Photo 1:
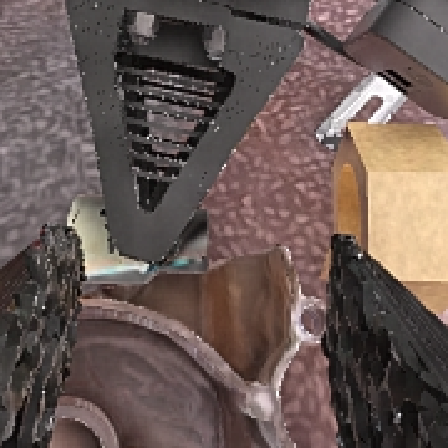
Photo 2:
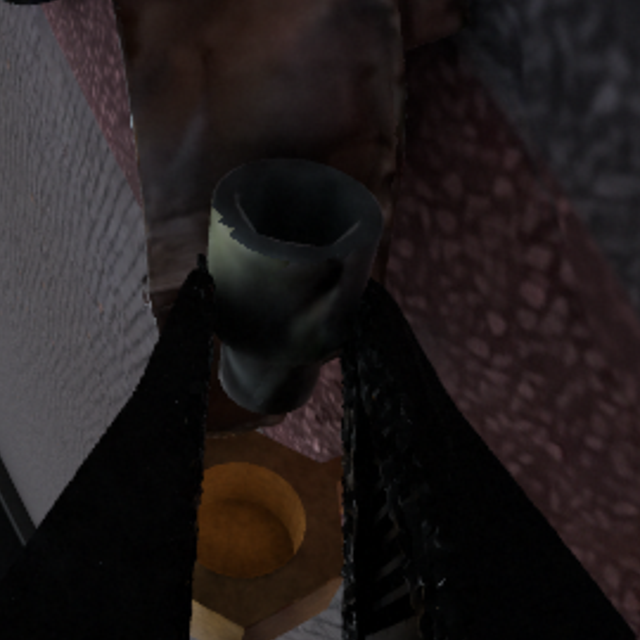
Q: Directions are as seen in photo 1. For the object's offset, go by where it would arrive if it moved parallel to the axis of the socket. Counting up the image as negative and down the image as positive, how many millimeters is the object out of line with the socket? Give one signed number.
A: +9 mm

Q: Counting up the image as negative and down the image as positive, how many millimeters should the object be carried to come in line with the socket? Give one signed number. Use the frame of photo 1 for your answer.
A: -9 mm

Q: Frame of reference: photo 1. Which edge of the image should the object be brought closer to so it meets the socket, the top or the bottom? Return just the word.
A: top

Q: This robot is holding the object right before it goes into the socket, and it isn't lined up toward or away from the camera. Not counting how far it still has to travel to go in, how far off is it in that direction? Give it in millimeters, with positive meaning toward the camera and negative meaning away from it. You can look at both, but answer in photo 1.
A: -3 mm
